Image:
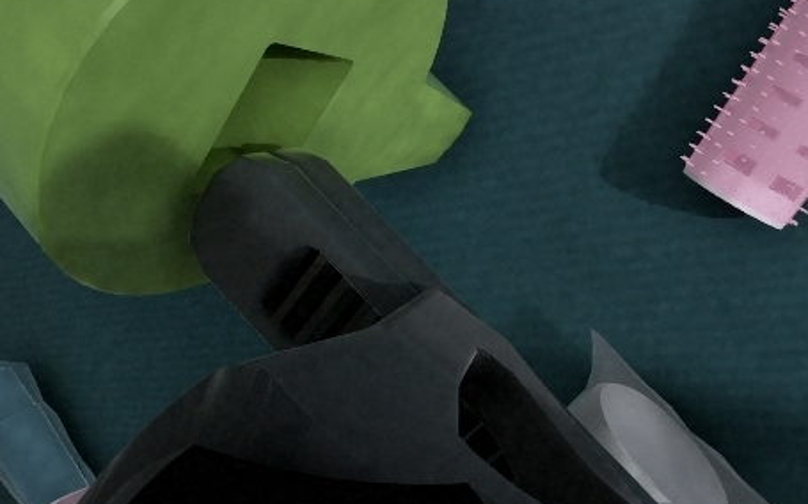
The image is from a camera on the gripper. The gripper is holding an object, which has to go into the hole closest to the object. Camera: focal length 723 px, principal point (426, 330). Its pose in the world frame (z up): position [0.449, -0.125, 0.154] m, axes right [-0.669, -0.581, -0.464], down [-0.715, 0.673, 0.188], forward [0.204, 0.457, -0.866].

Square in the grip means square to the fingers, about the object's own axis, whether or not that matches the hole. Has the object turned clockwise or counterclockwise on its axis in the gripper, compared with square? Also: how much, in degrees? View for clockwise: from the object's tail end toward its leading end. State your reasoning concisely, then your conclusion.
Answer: Across its leading end, its midline runs from (214, 217) to (257, 148)
Square in the fingers, that would run from (210, 218) to (261, 147)
So it's rolled about 8° counterclockwise
Answer: Counterclockwise, 8°

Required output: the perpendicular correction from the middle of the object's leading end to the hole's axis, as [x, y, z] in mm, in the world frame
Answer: [0.0, -8.5, -5.5]

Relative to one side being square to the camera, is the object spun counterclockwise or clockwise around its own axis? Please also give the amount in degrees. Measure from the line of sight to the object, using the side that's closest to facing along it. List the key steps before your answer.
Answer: Across its leading end, its midline runs from (214, 217) to (257, 148)
Square to the camera, that would run from (199, 216) to (270, 152)
So it's rolled about 34° counterclockwise
Answer: Counterclockwise, 34°

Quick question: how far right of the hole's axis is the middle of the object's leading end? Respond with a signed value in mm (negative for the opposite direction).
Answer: -10.0

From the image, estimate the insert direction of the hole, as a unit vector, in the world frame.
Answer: [1.00, 0.00, 0.00]

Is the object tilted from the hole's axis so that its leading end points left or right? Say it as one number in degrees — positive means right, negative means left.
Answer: -1

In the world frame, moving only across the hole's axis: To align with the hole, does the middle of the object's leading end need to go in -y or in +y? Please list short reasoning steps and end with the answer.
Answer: Move right ≈ 10.0 mm, along [0.00, -0.88, -0.48]
Move away from the camera ≈ 0.8 mm, along [0.00, 0.48, -0.88]
y: 10.0 × -0.88 + 0.8 × 0.48 = -8.4 mm
Answer: -y

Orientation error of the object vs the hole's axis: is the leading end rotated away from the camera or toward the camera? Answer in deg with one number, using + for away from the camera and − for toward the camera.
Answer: -6

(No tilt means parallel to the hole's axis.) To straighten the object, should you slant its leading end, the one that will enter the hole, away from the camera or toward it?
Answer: away

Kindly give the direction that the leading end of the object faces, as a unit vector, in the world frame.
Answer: [0.99, -0.04, 0.10]
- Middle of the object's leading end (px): (235, 184)
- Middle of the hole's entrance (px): (272, 126)
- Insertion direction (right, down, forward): [-0.67, -0.72, 0.20]
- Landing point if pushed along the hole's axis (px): (221, 169)
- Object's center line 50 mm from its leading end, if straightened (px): (462, 432)
